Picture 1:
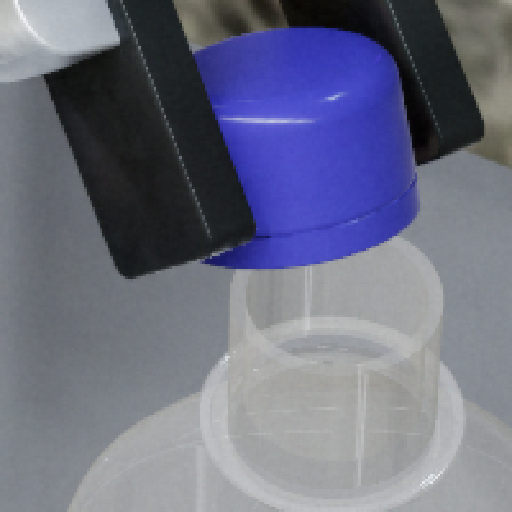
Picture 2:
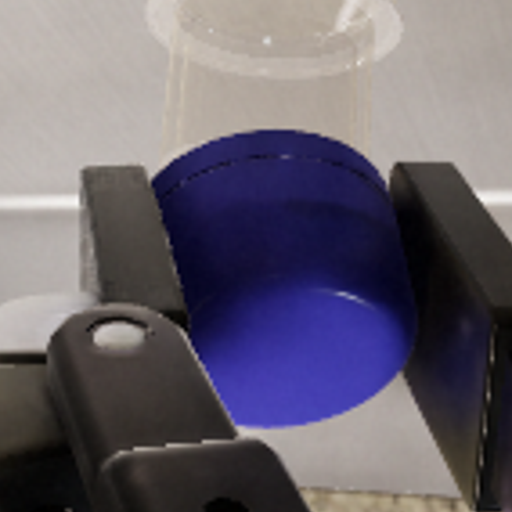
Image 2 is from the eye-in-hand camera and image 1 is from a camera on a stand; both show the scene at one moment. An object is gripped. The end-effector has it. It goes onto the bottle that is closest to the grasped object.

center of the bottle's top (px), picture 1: x=336, y=296
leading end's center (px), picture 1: x=295, y=220
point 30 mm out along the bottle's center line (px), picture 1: x=344, y=117
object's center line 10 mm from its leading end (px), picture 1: x=283, y=141
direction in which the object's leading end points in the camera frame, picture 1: [0.13, 0.92, 0.36]
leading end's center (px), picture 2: x=259, y=220
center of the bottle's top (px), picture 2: x=262, y=178
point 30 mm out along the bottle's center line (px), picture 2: x=244, y=427
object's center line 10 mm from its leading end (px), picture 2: x=271, y=288
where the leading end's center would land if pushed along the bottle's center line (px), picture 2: x=263, y=157
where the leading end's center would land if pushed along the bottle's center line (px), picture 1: x=293, y=266

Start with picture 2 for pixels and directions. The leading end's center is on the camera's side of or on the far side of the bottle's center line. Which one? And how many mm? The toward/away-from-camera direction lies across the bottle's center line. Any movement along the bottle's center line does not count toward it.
7 mm to the camera's side

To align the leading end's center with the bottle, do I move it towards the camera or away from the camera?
away

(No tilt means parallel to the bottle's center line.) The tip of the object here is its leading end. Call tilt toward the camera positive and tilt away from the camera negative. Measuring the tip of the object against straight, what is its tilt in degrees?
-23°

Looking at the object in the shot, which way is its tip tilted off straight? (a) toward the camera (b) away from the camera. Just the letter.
b

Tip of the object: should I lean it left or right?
Right.

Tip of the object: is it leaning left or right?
Left.

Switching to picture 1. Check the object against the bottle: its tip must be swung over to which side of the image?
Left

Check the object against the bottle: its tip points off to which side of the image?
Right
